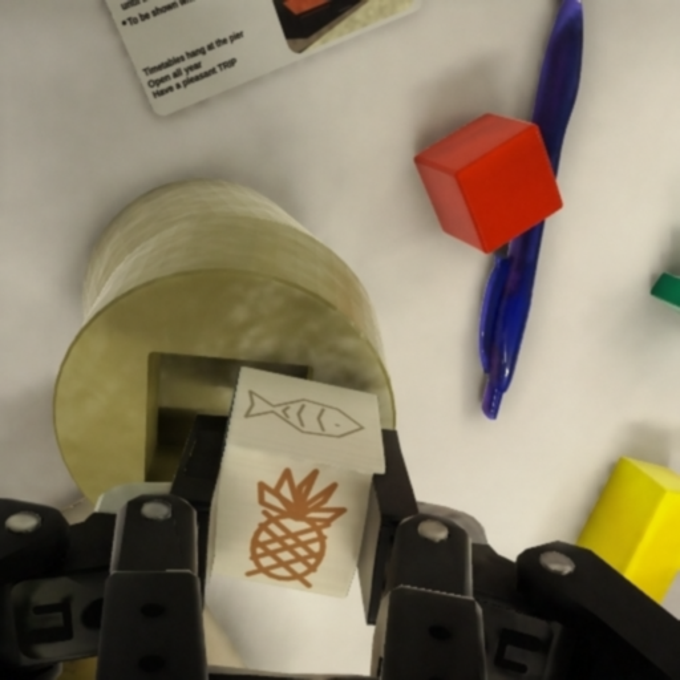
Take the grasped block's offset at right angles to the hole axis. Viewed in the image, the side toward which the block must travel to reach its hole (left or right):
Left
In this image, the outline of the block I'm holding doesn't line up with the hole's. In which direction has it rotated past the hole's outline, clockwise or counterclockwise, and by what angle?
Clockwise, 7.2°.
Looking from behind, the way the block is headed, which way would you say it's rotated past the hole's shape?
Clockwise.
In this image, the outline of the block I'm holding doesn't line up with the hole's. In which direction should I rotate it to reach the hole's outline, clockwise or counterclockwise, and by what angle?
Counterclockwise, 7.2°.
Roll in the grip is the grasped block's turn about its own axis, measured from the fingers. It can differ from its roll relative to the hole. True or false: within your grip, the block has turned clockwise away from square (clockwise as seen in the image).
True
